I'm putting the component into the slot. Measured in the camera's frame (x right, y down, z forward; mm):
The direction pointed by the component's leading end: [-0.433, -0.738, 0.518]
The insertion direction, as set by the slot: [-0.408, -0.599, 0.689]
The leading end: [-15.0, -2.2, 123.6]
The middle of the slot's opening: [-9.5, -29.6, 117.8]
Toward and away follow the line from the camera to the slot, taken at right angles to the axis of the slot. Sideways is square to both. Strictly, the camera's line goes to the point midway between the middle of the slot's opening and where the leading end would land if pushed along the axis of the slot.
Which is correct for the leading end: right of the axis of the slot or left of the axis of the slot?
left

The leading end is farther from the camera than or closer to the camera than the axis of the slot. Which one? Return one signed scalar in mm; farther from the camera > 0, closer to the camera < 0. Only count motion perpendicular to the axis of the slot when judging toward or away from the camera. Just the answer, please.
18.0

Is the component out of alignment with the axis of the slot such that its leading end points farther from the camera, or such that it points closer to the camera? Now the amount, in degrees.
12° closer
